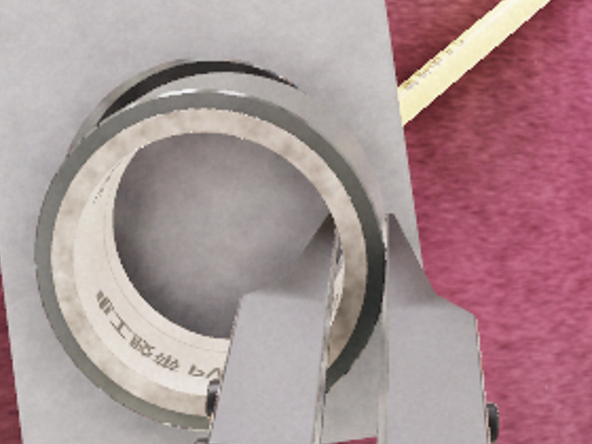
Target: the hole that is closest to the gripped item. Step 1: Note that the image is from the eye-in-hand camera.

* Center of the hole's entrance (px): [207, 206]
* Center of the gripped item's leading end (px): [229, 226]
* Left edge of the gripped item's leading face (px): [76, 222]
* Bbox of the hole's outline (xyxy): [56, 56, 356, 357]
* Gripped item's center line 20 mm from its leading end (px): [209, 262]
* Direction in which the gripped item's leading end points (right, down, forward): [0.07, -0.13, 0.99]
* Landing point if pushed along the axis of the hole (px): [232, 221]
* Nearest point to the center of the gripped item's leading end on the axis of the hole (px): [203, 210]

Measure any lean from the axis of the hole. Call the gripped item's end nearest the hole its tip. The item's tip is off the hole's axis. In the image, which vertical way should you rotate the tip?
Down

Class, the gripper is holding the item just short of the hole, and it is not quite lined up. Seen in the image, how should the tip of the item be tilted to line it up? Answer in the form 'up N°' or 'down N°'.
down 10°

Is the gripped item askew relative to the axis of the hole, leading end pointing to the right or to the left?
Right

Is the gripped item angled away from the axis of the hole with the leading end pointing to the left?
No

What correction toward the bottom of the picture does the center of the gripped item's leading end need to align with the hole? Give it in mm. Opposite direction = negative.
-2.9

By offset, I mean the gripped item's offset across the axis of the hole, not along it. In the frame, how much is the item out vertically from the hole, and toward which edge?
2.9 mm, toward the bottom edge
